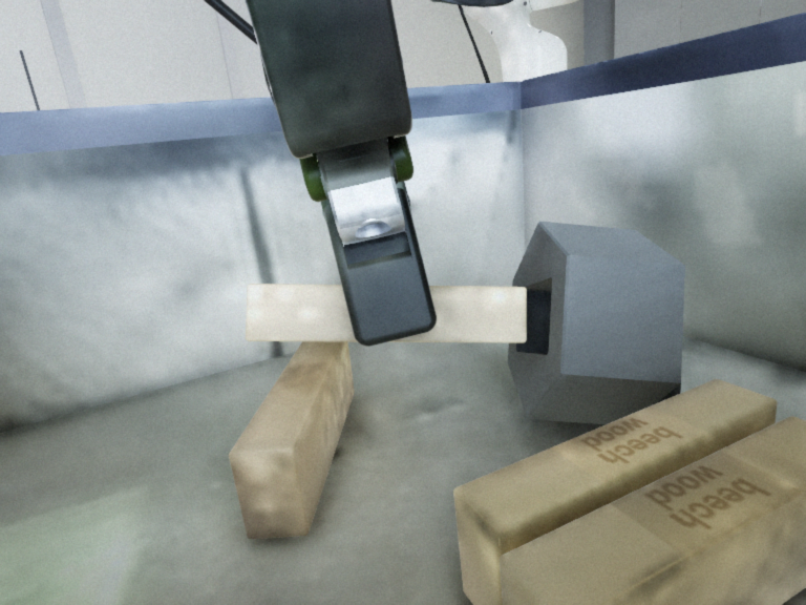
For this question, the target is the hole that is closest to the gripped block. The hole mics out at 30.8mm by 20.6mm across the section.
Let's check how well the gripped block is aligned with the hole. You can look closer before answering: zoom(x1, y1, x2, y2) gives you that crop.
zoom(220, 60, 680, 520)
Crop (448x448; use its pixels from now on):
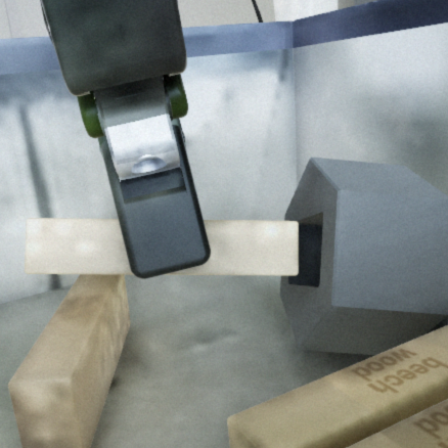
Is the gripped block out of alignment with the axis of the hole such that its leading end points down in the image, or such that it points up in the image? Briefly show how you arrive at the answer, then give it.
Leading end at [287, 248]
50 mm back along its center line: [119, 245]
If it were straight, that would be at [120, 234]
The difference has a component of 10.9 px down in the image
At about 3.39 px/mm, that's 10.9 / 3.39 = 3.2 mm
Its back end leans asin(3.2 / 50) = 4° that way, so its leading end points up in the image
Answer: up
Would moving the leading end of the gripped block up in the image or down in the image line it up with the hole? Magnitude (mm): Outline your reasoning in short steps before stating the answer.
Leading end at [287, 248], hole at [304, 251]
Gap along the axis ≈ 5.3 mm
Pushed straight in, it lands at [304, 250]
Its miss has a component of 1.4 px up in the image
Scale that way ≈ 3.33 px/mm
Offset = 1.4 / 3.33 = 0.4 mm
Answer: down, 0.4 mm
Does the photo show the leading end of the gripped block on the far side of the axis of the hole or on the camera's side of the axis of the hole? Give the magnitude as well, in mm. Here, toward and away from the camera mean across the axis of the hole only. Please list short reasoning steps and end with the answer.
Leading end at [287, 248], hole at [304, 251]
Gap along the axis ≈ 5.3 mm
Pushed straight in, it lands at [304, 250]
Its miss has a component of 0.3 px towards the camera
Scale that way ≈ 1.01 px/mm
Offset = 0.3 / 1.01 = 0.3 mm
Answer: camera's side, 0.3 mm
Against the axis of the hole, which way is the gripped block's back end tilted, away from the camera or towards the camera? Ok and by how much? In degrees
0°
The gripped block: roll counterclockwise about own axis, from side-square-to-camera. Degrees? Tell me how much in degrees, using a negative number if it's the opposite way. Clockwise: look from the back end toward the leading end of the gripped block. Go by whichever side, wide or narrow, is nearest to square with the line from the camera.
1
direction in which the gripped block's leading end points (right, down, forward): [1.00, 0.02, 0.04]
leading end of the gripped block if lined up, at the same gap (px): [286, 250]
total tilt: 4°
